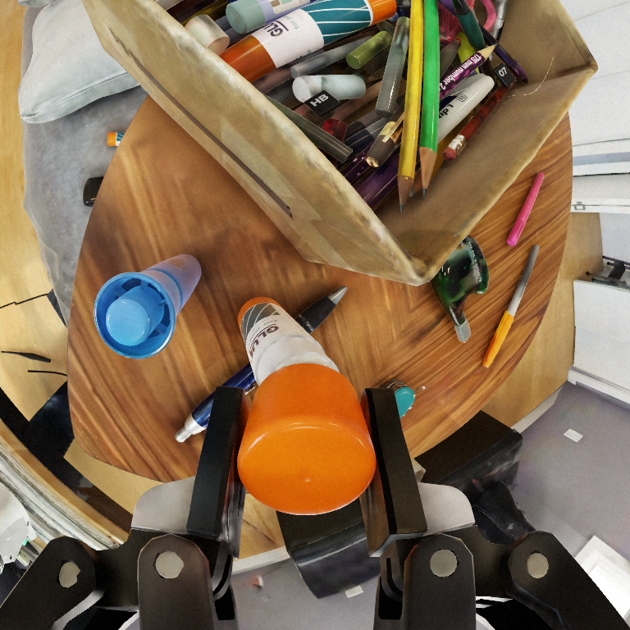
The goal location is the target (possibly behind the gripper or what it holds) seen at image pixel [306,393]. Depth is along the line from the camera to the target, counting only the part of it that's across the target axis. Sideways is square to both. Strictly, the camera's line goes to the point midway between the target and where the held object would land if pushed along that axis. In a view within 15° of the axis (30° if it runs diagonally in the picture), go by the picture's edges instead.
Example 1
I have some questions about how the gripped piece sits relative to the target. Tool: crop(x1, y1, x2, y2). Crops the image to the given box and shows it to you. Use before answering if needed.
crop(220, 270, 460, 510)
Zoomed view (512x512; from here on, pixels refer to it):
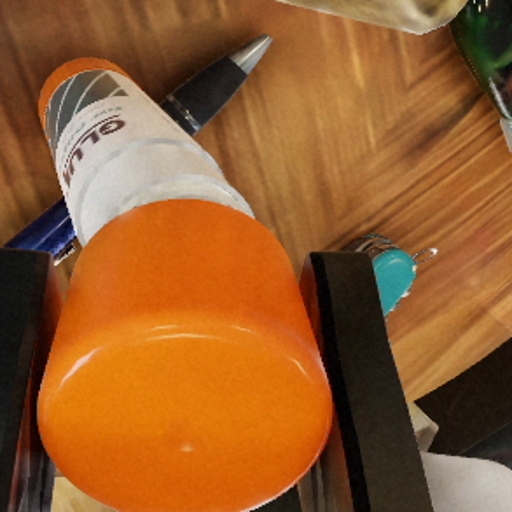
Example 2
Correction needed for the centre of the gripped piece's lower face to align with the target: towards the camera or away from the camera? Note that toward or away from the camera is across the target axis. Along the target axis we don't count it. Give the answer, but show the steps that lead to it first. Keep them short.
Leading end at (183,298), target at (184,262)
Gap along the axis ≈ 12.7 mm
Pushed straight on, it lands at (157,254)
Its miss has a component of 21.1 px towards the camera
Scale that way ≈ 6.11 px/mm
Offset = 21.1 / 6.11 = 3.5 mm
So: Away
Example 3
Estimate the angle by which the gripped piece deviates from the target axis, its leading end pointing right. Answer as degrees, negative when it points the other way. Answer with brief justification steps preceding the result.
Leading end at (183,298)
20 mm back along its center line: (190,402)
If it were straight, that would be at (242,394)
The difference has a component of 47.2 px left
At about 10.23 px/mm, that's 47.2 / 10.23 = 4.6 mm
Its rear end leans asin(4.6 / 20) = 13° that way, so its leading end points right
So: 13
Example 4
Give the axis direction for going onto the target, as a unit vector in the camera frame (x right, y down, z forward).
[-0.31, -0.22, 0.93]
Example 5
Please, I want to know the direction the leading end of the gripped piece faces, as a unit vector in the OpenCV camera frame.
[-0.06, -0.24, 0.97]
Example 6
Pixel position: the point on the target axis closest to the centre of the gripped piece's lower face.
(213,306)
